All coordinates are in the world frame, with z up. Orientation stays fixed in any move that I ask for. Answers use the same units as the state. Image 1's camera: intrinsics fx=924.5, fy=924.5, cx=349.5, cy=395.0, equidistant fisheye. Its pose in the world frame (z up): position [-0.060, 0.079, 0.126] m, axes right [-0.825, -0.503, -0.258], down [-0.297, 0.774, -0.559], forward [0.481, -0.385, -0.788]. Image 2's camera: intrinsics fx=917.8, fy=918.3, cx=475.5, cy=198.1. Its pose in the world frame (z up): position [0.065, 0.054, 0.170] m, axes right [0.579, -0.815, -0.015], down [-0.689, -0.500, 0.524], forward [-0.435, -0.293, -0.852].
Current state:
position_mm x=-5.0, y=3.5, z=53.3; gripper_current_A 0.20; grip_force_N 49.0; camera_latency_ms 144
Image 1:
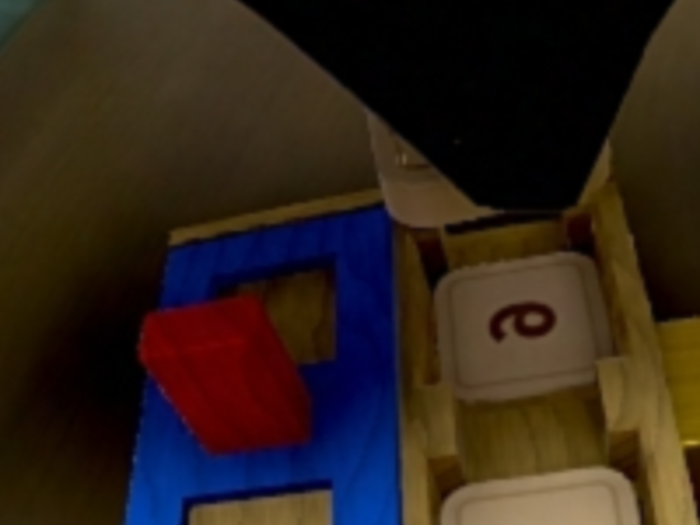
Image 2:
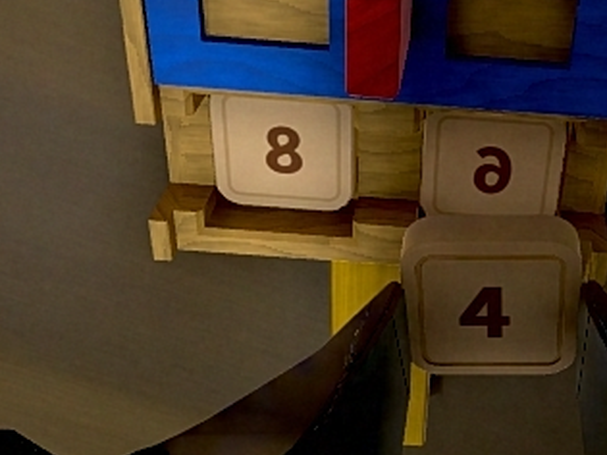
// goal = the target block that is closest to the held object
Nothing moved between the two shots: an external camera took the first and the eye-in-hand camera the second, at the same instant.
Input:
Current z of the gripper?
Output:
53.3
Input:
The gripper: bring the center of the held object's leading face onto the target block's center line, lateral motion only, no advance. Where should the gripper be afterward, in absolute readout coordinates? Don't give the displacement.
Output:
x=-5.1, y=3.4, z=53.3
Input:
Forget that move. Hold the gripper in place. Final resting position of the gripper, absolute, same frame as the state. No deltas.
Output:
x=-5.0, y=3.5, z=53.3
